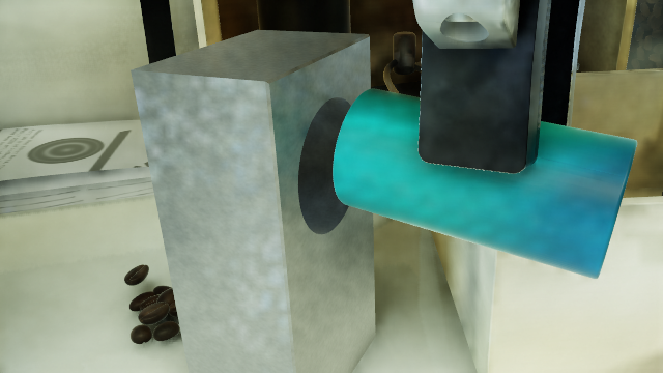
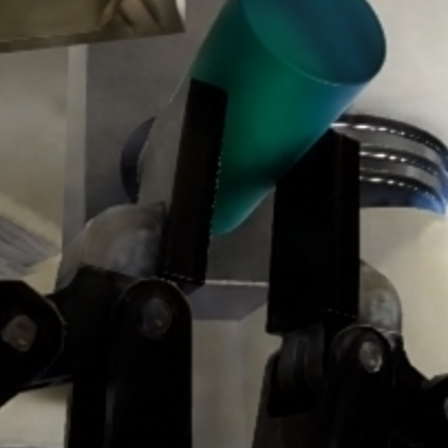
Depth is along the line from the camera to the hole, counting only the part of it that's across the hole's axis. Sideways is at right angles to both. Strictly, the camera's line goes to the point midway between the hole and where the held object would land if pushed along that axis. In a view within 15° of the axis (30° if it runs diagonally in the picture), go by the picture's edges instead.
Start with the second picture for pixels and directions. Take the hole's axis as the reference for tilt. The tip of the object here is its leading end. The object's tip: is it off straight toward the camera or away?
Toward, by 6°.

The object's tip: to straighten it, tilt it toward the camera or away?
Away, by 6°.

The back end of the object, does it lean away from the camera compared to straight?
Yes

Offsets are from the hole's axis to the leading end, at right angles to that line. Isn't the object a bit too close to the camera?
Yes
